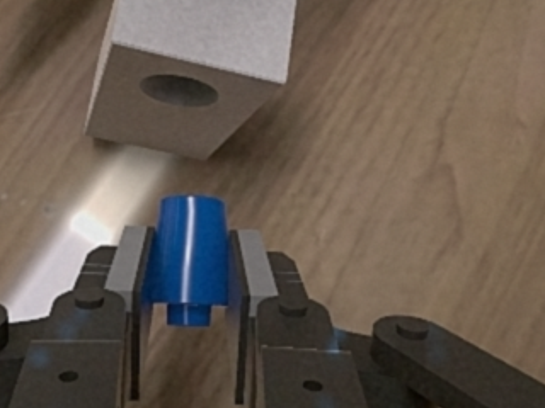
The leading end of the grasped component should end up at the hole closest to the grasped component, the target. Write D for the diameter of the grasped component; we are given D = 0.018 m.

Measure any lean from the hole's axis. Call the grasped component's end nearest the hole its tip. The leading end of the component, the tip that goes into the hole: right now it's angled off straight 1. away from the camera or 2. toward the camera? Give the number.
2
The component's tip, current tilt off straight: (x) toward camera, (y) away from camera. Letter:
x
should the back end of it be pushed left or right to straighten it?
left
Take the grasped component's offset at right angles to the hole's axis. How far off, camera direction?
5.9 mm too close to the camera.
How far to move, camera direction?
5.9 mm away from the camera.
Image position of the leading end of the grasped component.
(193, 201)
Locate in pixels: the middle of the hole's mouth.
(178, 91)
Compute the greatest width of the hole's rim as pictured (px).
81 px
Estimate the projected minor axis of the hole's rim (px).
30 px
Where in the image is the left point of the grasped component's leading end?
(159, 199)
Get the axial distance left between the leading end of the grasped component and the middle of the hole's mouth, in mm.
28.5 mm
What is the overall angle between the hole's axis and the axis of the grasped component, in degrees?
7°
